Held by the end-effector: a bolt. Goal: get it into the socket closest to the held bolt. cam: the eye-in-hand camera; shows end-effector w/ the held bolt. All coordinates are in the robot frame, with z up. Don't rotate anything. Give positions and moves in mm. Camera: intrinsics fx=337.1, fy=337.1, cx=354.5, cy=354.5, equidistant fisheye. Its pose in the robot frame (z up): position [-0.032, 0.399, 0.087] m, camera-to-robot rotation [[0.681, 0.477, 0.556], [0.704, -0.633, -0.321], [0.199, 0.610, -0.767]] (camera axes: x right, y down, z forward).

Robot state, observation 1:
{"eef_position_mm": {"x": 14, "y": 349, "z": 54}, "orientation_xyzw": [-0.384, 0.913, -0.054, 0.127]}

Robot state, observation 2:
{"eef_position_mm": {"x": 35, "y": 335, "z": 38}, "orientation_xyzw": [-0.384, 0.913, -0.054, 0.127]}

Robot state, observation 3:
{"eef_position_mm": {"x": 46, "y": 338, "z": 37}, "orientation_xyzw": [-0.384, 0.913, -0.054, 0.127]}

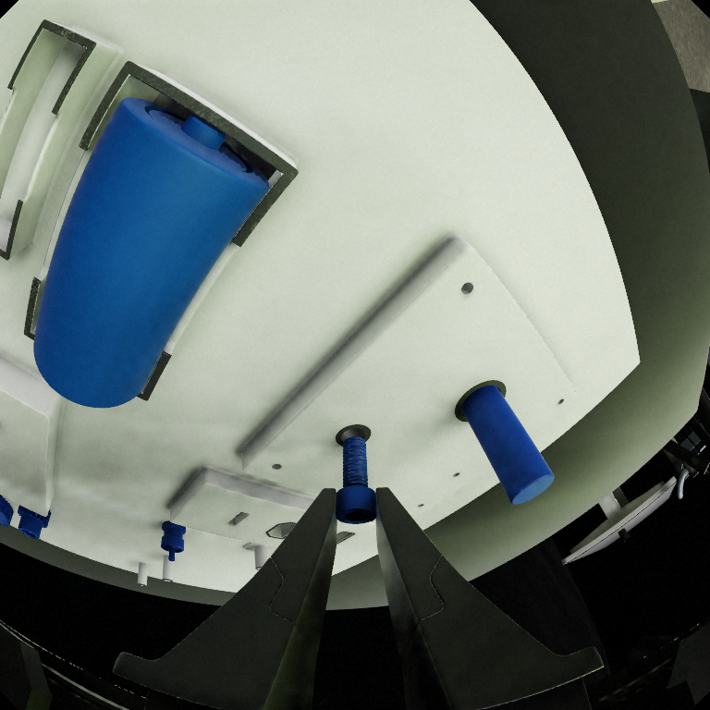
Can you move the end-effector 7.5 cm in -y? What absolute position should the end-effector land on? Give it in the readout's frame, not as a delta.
{"x": 46, "y": 263, "z": 37}

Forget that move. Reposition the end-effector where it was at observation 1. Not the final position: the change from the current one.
{"x": -32, "y": 11, "z": 17}
